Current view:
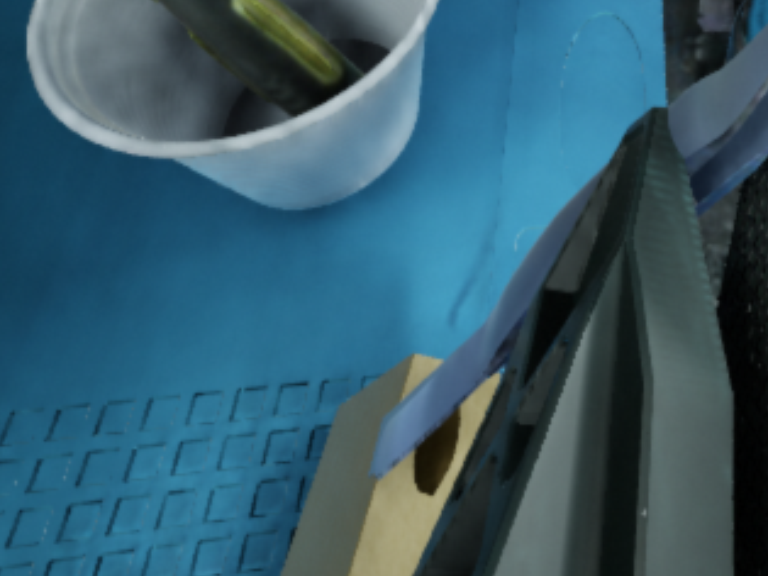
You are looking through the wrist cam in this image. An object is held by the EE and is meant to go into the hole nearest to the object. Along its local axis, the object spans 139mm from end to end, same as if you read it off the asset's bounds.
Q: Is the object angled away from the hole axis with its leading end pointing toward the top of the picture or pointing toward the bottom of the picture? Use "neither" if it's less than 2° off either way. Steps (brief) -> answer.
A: Leading end at (379, 447)
50 mm back along its center line: (522, 318)
If it were straight, that would be at (524, 361)
The difference has a component of 39.6 px toward the top of the picture
At about 8.5 px/mm, that's 39.6 / 8.5 = 4.7 mm
Its rear end leans asin(4.7 / 50) = 5° that way, so its leading end points toward the bottom of the picture
Answer: Down

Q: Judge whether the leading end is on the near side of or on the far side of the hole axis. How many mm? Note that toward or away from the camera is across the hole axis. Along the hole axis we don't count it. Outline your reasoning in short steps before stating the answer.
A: Leading end at (379, 447), hole at (437, 440)
Gap along the axis ≈ 1.7 mm
Pushed straight in, it lands at (375, 450)
Its miss has a component of 65.1 px to the near side
Scale that way ≈ 6.95 px/mm
Offset = 65.1 / 6.95 = 9.4 mm
Answer: Near side, 9.4 mm

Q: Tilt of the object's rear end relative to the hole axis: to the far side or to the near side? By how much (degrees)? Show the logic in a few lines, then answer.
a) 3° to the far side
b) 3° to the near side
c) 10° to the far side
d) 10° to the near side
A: If it were straight, the object would be seen about 20° from end-on
It's seen about 23° from end-on
Its rear end leans 23 - 20 = 3° to the far side, so its leading end points to the near side
Answer: a

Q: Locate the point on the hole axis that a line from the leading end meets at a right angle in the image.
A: (442, 438)
